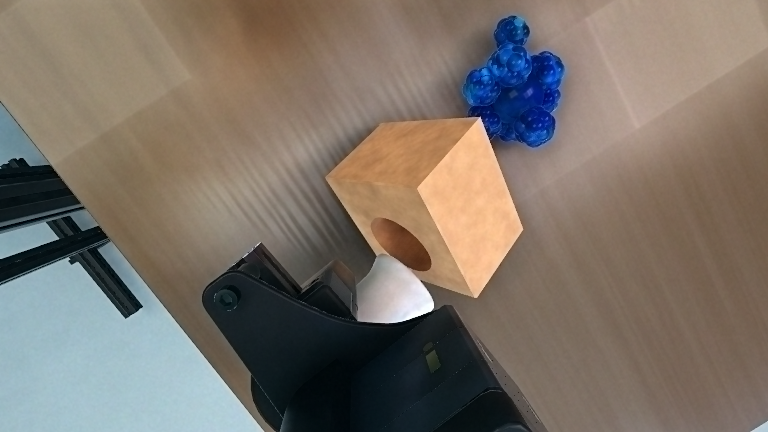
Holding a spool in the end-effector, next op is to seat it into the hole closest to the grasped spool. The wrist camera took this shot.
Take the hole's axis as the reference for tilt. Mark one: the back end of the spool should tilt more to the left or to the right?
right

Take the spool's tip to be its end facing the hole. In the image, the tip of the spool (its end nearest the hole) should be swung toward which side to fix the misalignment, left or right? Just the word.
left

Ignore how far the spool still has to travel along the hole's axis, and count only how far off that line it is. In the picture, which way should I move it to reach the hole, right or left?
left

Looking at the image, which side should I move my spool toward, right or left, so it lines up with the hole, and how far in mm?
Left, 10.6 mm

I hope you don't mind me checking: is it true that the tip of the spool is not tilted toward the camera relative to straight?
No

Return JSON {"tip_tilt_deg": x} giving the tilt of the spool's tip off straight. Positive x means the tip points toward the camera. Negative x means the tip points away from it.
{"tip_tilt_deg": 4}

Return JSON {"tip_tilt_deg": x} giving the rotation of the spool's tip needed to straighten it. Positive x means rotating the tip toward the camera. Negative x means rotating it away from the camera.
{"tip_tilt_deg": -4}
